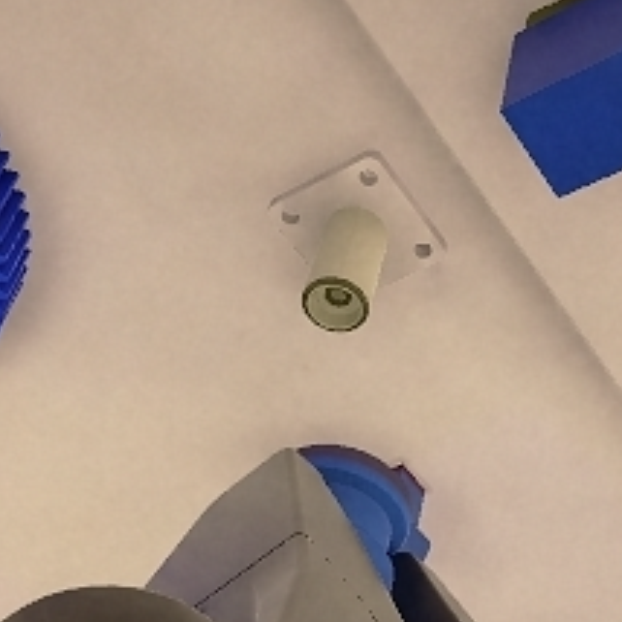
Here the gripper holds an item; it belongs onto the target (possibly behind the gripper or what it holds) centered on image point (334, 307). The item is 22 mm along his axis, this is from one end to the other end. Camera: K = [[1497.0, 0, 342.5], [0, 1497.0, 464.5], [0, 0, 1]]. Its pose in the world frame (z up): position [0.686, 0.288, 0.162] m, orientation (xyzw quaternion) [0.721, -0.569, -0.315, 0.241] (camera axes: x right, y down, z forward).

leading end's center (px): (342, 492)
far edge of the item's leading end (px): (328, 539)
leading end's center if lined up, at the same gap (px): (265, 547)
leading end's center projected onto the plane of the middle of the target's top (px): (403, 249)

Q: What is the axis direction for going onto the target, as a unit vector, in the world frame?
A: [0.00, 0.00, -1.00]

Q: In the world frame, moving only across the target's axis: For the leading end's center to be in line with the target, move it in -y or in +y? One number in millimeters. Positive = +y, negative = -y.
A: 6

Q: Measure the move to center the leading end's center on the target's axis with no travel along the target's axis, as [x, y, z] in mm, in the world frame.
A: [-11.0, 6.4, 0.0]

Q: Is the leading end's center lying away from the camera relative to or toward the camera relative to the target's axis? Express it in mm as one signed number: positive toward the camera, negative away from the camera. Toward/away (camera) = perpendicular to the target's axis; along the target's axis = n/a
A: 11

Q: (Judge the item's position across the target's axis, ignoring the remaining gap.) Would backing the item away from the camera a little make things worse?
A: No

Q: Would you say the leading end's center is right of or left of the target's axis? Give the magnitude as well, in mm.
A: 6 mm right

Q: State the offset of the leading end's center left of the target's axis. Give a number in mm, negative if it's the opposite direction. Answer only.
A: -6
